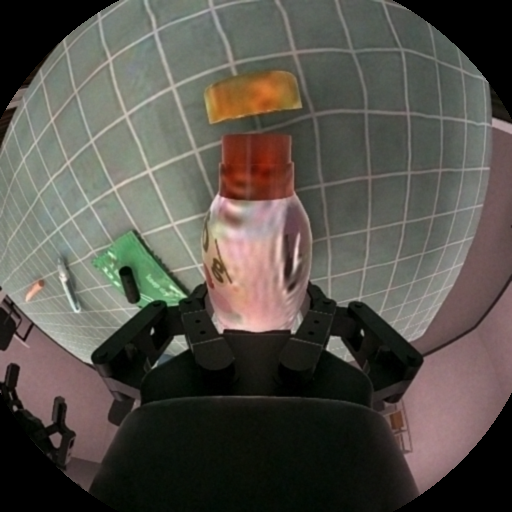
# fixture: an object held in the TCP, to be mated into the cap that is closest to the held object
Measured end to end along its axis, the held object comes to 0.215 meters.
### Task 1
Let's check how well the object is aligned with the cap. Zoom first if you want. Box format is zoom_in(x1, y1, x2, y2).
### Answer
zoom_in(140, 70, 400, 330)
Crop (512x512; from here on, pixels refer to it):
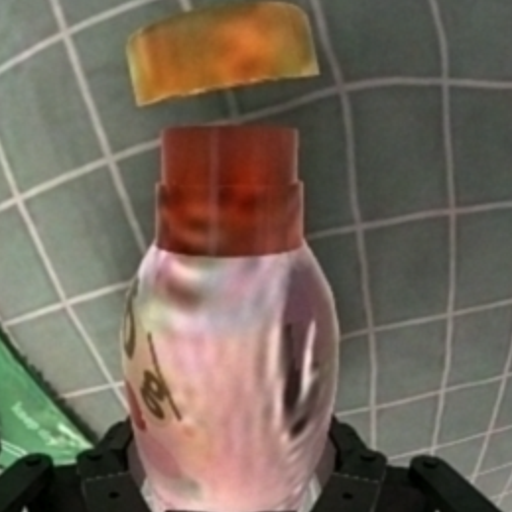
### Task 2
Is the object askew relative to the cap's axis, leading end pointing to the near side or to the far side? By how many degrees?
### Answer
8° to the far side
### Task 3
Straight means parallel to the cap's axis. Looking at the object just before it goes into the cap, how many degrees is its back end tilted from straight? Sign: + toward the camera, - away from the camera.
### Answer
+8°
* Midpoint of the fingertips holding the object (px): (231, 434)
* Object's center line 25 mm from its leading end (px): (230, 219)
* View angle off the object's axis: 86°
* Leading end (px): (229, 127)
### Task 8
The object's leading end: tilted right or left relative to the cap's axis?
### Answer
Right
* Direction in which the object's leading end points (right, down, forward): [-0.01, -0.86, -0.52]
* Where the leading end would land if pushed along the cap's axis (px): (221, 87)
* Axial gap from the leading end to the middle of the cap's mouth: 10.9 mm
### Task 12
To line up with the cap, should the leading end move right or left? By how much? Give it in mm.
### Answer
1.6 mm right
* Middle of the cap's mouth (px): (227, 85)
